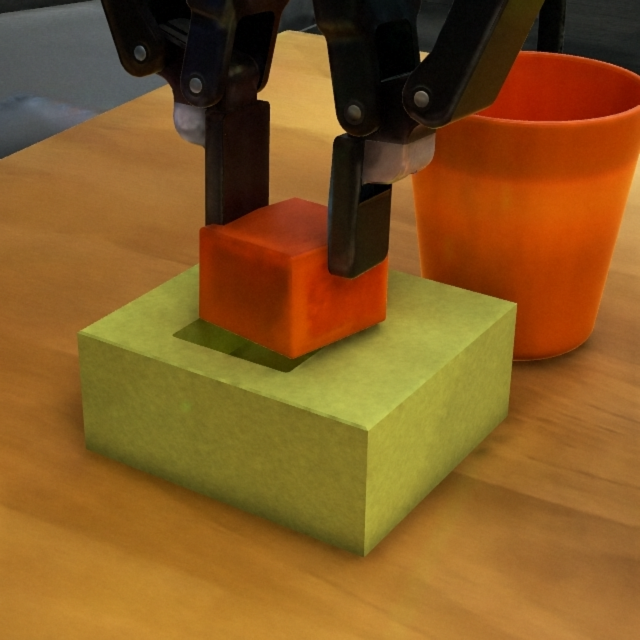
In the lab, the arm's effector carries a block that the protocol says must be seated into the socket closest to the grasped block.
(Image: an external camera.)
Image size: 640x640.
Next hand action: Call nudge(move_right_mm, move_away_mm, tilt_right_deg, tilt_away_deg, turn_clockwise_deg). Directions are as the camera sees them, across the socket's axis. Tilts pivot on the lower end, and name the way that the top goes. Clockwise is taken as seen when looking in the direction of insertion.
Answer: nudge(-6.7, -1.8, 0, -3, -12)

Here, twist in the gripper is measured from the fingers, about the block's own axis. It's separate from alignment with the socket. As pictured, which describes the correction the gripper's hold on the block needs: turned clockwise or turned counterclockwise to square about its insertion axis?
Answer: It needs to be turned counterclockwise.

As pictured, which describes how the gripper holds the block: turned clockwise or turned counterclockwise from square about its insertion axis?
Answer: It's held turned clockwise from square.

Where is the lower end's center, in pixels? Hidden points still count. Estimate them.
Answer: (292, 319)

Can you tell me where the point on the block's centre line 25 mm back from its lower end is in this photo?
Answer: (292, 234)

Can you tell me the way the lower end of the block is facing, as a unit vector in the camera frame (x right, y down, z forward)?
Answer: [-0.01, 0.91, 0.41]

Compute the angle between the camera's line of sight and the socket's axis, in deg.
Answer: 63°

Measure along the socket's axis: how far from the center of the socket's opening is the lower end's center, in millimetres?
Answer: 1.3 mm

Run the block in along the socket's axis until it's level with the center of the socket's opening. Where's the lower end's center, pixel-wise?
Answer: (292, 324)

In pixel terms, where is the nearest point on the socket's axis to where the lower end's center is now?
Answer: (268, 322)

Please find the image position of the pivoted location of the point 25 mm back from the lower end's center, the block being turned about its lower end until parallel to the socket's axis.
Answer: (292, 236)
